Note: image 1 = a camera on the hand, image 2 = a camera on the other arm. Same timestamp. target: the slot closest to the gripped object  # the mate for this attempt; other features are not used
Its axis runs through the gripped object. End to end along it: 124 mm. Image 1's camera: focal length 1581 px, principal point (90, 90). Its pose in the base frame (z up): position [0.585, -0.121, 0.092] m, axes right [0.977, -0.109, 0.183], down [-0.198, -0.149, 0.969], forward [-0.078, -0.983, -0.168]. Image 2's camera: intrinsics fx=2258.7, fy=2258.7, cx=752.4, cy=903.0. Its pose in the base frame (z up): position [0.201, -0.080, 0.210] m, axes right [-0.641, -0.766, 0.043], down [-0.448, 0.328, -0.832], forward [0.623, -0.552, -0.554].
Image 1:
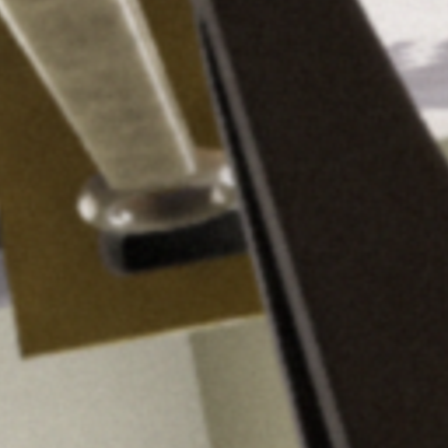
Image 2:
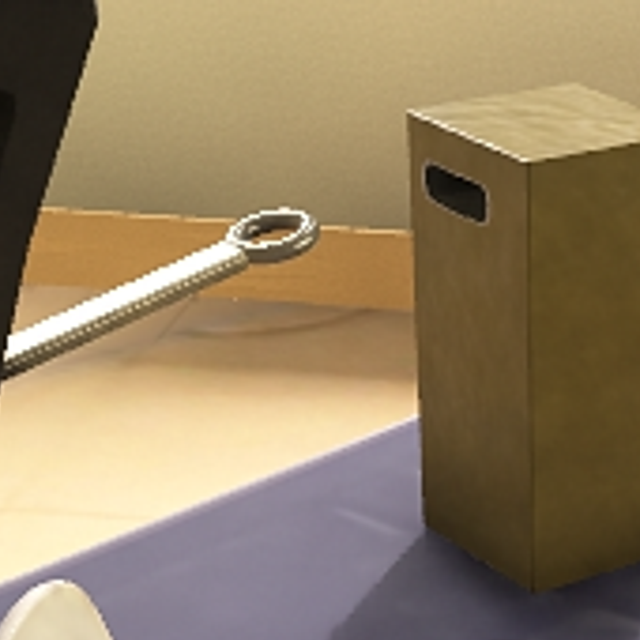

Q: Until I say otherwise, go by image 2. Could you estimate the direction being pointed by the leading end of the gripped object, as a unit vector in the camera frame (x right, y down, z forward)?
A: [0.73, -0.51, 0.45]
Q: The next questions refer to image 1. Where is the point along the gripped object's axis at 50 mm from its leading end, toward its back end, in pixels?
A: (92, 51)
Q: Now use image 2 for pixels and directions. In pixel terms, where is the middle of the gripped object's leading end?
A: (312, 219)
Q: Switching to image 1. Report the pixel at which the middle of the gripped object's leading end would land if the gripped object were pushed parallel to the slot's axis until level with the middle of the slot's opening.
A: (189, 232)
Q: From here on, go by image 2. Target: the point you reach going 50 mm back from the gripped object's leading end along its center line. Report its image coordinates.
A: (83, 323)
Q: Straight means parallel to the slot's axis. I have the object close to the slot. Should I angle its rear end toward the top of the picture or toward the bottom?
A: Top
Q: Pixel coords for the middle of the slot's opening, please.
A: (455, 193)
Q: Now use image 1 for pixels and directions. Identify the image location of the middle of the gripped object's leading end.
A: (175, 215)
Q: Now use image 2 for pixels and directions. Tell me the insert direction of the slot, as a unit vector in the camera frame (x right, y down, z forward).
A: [0.77, -0.33, 0.55]
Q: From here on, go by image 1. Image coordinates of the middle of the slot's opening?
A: (189, 231)
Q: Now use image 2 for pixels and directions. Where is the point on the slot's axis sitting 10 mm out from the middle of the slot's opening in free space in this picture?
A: (412, 201)
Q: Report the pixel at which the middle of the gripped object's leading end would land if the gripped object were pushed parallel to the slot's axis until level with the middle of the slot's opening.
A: (455, 192)
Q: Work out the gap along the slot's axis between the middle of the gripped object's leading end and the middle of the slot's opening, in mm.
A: 32.3 mm
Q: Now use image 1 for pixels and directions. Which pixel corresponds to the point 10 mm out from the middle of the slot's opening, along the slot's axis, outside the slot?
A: (185, 226)
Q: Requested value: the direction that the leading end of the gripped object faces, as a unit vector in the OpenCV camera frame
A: [0.18, 0.34, 0.92]
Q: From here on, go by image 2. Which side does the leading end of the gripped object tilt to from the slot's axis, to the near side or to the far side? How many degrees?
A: Near side, 2 deg
